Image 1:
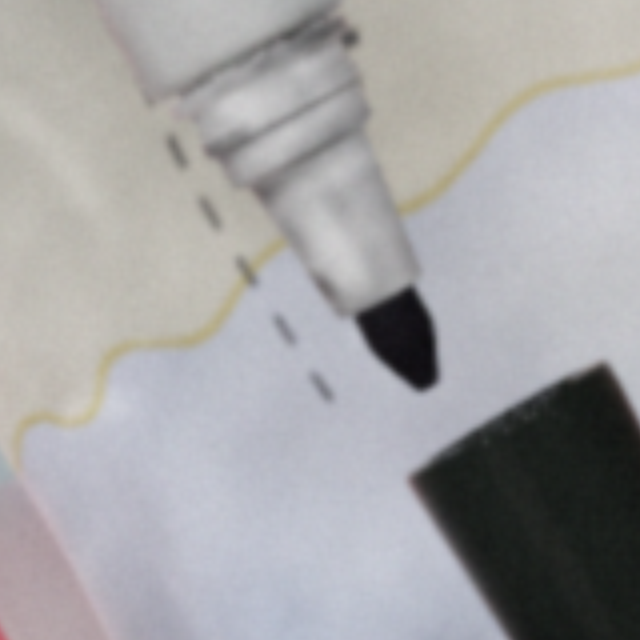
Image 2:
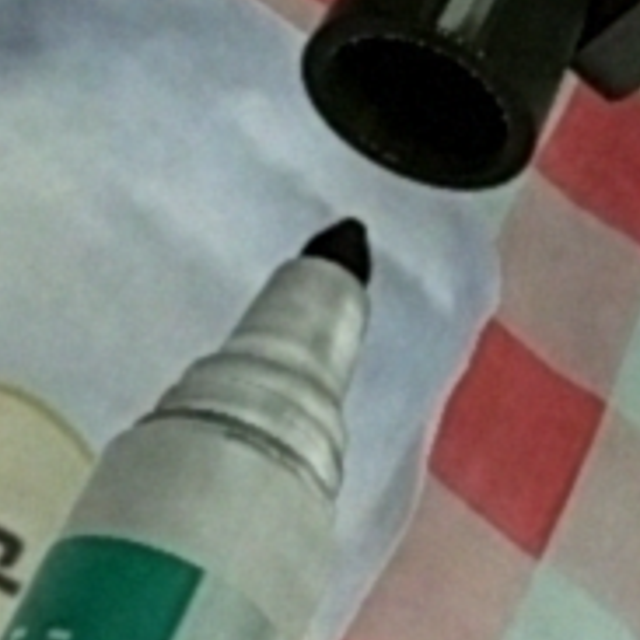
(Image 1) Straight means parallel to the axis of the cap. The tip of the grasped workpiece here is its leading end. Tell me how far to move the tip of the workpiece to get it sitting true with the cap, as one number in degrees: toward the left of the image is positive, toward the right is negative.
-2°
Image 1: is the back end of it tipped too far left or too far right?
right
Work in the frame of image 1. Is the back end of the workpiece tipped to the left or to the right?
right
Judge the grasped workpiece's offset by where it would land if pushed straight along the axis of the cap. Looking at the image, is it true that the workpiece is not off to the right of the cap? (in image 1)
Yes
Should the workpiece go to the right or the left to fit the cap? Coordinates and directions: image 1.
It should go to the right.
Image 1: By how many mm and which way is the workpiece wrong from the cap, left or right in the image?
4 mm left
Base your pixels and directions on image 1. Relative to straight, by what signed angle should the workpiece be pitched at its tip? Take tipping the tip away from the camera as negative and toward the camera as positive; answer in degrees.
+10°
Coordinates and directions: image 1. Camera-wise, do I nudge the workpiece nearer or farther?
nearer
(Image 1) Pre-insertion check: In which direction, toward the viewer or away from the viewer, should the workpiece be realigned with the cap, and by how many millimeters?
Toward the viewer, 9 mm
